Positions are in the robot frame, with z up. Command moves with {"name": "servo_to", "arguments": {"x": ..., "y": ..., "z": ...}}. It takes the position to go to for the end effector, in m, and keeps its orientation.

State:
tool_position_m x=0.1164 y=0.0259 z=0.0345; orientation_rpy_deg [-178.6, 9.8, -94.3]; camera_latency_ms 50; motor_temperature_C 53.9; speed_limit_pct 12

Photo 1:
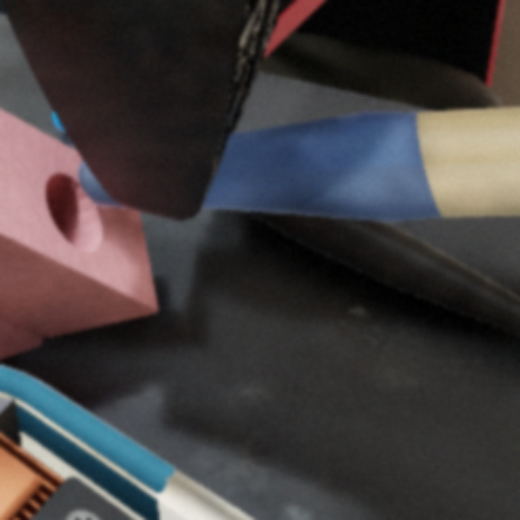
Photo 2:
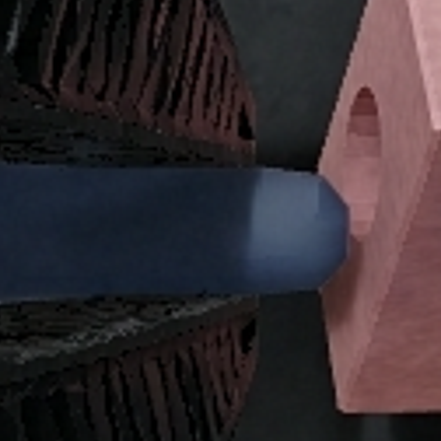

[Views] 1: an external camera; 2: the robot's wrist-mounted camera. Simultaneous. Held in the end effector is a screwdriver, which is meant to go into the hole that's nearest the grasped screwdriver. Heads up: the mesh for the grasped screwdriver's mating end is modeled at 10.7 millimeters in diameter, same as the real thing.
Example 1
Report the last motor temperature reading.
53.9 C
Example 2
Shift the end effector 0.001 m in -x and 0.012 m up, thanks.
{"name": "servo_to", "arguments": {"x": 0.1154, "y": 0.0259, "z": 0.0465}}
